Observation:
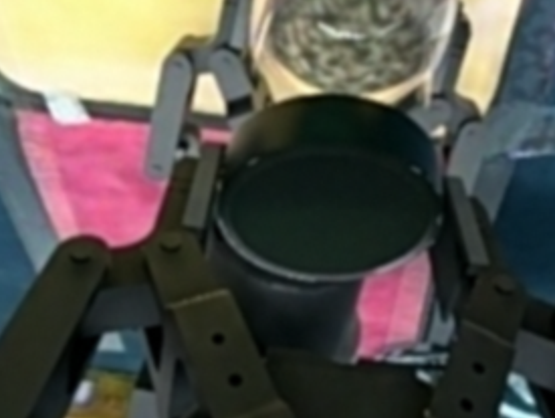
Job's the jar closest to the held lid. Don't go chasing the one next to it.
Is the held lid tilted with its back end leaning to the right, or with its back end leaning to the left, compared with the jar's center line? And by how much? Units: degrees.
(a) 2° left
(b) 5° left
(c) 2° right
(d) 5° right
d

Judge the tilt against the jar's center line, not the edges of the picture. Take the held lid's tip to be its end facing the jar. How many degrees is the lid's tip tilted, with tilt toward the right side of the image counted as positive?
-5°

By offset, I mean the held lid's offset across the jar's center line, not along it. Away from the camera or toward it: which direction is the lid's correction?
Toward the camera.

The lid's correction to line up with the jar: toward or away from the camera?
Toward

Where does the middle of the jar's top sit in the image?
(344, 63)

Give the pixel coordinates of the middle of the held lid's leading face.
(330, 168)

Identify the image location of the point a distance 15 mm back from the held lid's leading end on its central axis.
(329, 210)

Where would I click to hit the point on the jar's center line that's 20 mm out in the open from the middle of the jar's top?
(338, 106)

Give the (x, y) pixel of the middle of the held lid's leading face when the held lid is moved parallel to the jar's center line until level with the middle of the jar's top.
(343, 76)
